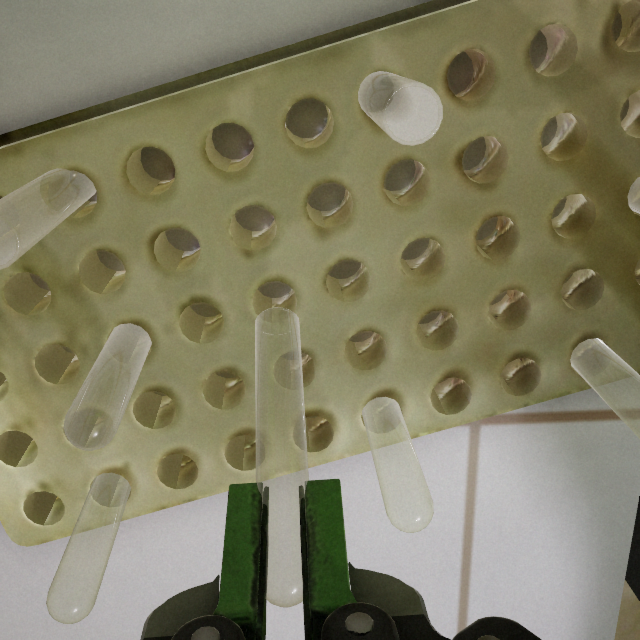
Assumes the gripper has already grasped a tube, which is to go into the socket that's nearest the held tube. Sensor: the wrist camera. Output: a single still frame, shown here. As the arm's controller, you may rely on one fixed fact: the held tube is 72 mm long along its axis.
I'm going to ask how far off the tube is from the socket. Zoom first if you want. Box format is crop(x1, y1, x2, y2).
crop(170, 220, 410, 460)
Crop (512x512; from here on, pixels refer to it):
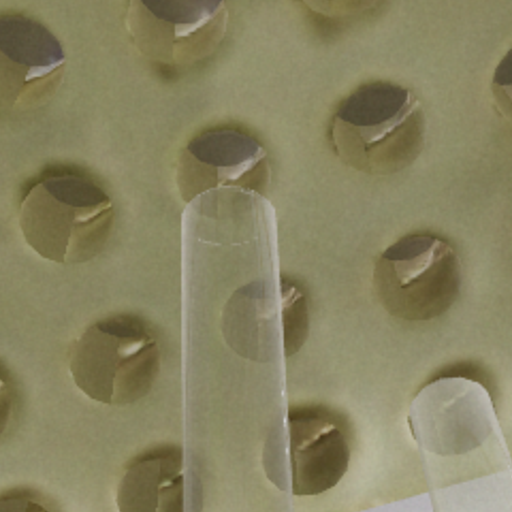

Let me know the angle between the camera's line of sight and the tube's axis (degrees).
48.5°

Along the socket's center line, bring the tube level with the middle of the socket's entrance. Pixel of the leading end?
(228, 175)

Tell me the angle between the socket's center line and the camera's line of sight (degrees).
19.5°

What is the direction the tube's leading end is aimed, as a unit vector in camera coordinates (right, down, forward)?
[-0.06, -0.75, 0.66]

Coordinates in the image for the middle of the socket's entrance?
(223, 175)

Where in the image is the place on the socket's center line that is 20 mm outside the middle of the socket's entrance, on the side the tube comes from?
(224, 232)

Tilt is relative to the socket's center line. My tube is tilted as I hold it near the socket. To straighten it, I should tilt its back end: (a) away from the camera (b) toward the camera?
b

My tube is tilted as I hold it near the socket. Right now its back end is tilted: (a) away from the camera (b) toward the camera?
a

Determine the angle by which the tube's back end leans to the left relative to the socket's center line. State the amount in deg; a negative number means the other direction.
-0.7

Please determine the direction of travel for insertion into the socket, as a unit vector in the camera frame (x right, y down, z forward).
[-0.06, -0.36, 0.93]

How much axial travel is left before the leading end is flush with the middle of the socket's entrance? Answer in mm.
15 mm

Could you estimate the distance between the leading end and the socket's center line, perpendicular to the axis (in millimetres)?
1 mm
